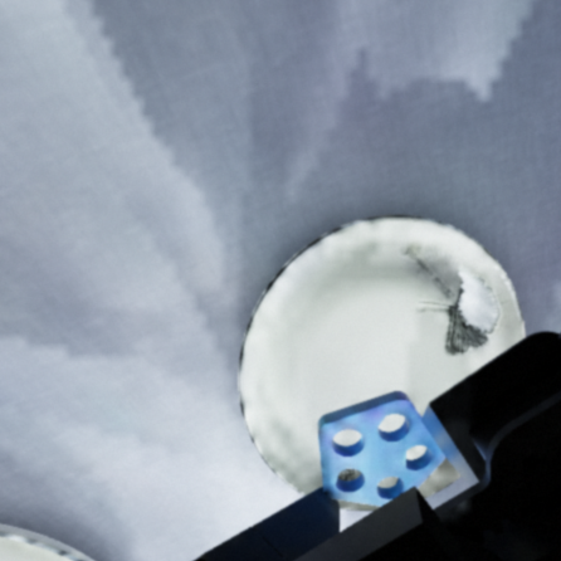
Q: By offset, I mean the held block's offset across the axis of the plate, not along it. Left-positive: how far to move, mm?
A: -34.4 mm

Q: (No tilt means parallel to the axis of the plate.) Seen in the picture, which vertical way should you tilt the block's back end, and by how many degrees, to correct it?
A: Up, 2.9°

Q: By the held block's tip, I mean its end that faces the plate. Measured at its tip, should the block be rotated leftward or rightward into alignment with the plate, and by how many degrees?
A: Leftward, 8.2°

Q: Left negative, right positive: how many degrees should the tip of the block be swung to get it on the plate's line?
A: -8.2°

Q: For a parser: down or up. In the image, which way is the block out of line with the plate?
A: up

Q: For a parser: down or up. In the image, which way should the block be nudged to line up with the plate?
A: down
